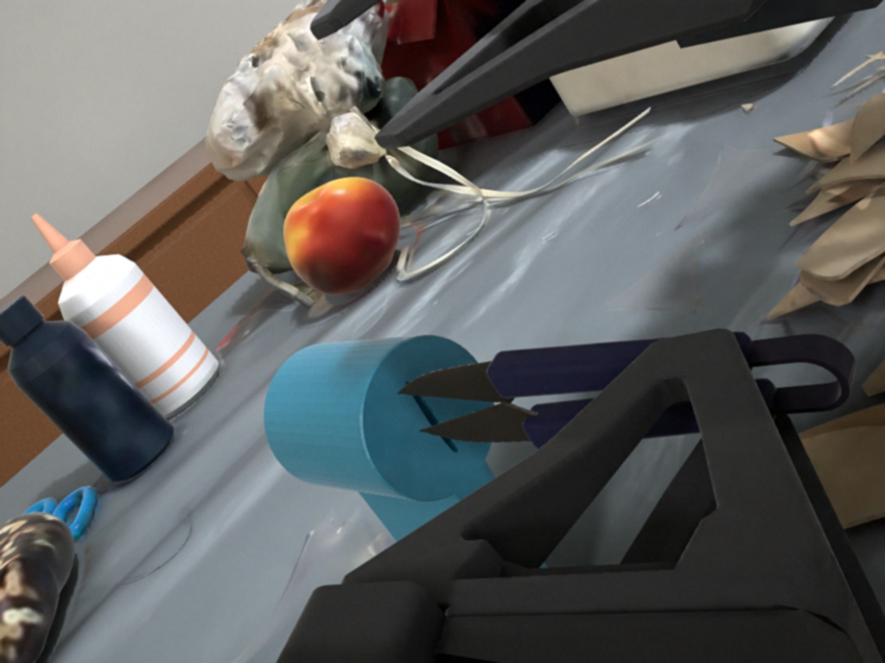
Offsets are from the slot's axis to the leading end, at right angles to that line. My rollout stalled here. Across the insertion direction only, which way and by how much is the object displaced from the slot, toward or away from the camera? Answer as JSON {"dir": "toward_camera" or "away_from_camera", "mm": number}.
{"dir": "toward_camera", "mm": 8.7}
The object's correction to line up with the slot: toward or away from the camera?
Away
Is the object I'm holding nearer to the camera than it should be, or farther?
It's nearer than it should be.
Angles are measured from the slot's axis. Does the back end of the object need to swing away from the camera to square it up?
No
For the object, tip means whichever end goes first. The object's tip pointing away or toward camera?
toward
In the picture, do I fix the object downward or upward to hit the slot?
Fix it downward in the picture.
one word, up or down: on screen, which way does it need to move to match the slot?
down
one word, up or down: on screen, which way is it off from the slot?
up
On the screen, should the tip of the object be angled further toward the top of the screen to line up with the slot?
Yes
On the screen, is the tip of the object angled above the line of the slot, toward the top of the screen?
No
